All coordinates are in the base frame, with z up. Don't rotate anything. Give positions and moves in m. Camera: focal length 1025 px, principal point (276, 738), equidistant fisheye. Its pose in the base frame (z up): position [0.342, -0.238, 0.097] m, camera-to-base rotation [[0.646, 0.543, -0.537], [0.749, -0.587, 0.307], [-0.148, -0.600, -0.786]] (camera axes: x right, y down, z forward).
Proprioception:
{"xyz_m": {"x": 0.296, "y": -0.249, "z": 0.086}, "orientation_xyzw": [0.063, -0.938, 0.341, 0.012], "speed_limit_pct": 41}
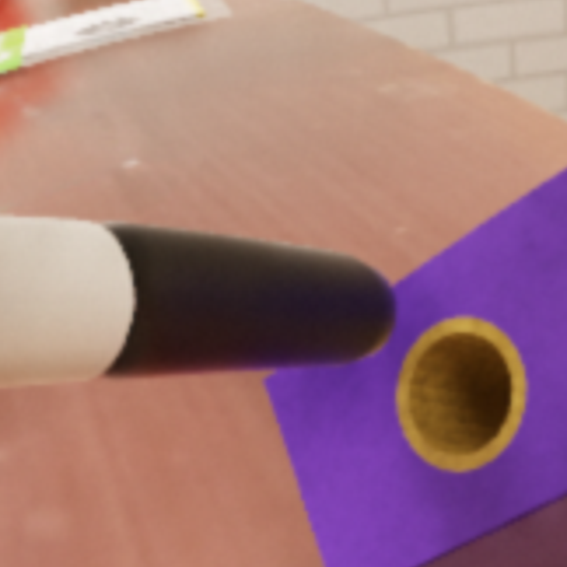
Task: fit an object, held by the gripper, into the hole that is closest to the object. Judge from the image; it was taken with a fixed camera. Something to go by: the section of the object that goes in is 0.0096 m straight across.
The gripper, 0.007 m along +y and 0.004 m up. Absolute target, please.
{"x": 0.296, "y": -0.242, "z": 0.090}
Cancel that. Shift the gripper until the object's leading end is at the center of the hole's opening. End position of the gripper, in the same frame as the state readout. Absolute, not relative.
{"x": 0.302, "y": -0.245, "z": 0.079}
